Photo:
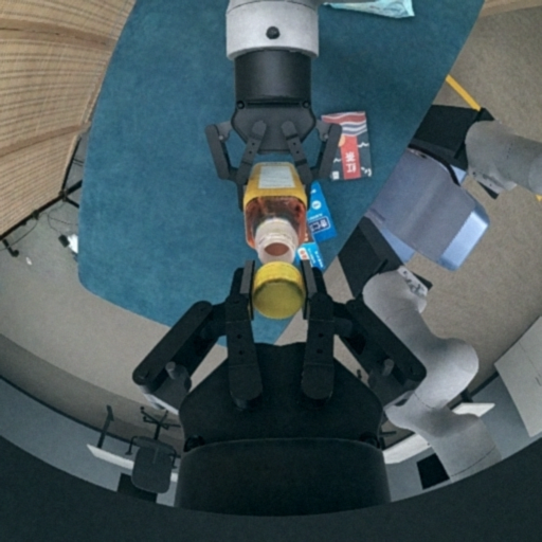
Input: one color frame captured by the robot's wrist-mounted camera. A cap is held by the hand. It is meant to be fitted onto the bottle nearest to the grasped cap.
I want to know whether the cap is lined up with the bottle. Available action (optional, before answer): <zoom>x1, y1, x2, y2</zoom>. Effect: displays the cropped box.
<zoom>220, 210, 330, 320</zoom>
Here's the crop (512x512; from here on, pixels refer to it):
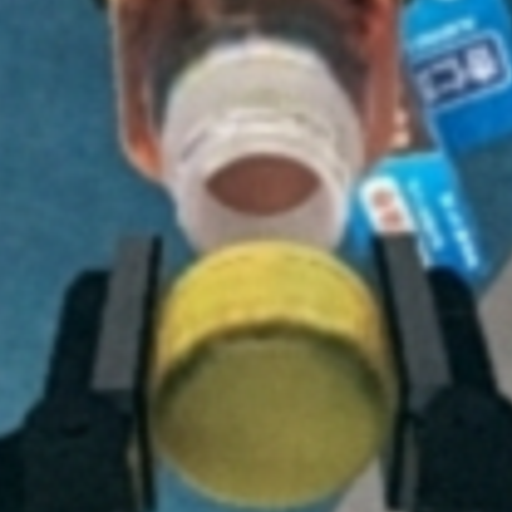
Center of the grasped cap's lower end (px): [268, 330]
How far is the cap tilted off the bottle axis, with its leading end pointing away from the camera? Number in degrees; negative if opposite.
-1
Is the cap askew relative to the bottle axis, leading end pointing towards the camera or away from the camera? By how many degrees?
Towards, 1°
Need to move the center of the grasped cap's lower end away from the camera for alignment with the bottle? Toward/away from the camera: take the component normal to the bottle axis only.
No
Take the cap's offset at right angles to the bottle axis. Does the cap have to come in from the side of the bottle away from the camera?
Yes
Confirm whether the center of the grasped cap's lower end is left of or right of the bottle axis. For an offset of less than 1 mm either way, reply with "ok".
ok
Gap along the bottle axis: 19.8 mm
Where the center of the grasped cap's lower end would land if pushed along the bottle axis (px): [266, 253]
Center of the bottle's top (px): [264, 216]
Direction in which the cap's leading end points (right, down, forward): [0.00, -0.57, 0.82]
